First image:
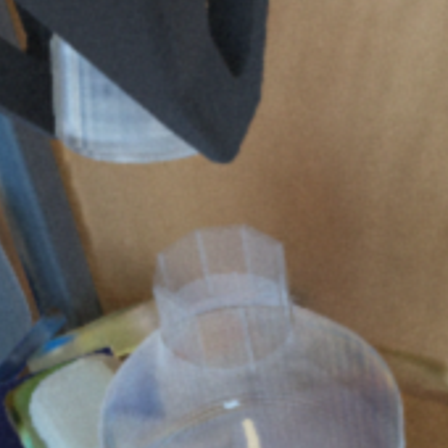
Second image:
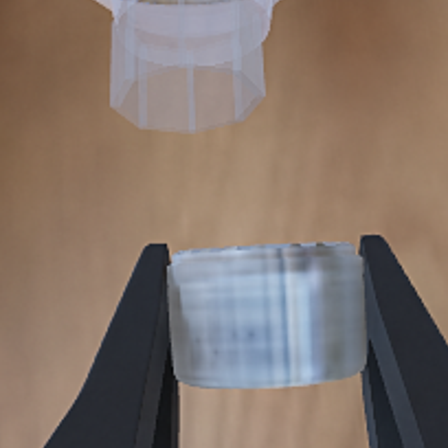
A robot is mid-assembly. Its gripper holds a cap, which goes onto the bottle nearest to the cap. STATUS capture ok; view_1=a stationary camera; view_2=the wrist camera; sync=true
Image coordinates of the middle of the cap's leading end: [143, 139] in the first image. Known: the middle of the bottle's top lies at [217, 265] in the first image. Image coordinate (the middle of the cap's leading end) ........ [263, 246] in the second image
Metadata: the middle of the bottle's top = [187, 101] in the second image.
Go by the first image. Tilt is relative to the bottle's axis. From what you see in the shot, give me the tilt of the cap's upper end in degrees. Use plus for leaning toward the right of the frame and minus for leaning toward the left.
10°
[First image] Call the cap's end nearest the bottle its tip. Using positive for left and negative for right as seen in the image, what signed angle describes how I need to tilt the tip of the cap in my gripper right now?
-10°
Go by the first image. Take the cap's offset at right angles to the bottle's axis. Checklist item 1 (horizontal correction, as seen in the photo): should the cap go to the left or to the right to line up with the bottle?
Right
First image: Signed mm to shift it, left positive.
-7.7 mm
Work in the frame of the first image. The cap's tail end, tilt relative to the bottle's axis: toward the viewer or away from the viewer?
away
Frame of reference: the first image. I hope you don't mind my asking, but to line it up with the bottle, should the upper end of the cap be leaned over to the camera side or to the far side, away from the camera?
Camera side
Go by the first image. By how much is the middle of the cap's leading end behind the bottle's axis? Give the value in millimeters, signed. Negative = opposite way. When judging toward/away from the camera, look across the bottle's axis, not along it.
7.0
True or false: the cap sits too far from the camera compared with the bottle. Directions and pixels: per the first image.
True
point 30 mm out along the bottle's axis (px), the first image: [188, 118]
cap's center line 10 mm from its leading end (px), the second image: [267, 314]
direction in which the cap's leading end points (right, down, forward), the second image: [-0.05, -1.00, 0.00]
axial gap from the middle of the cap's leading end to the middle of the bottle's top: 24.0 mm
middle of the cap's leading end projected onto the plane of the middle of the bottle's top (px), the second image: [253, 101]
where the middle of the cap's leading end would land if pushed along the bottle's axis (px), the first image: [170, 249]
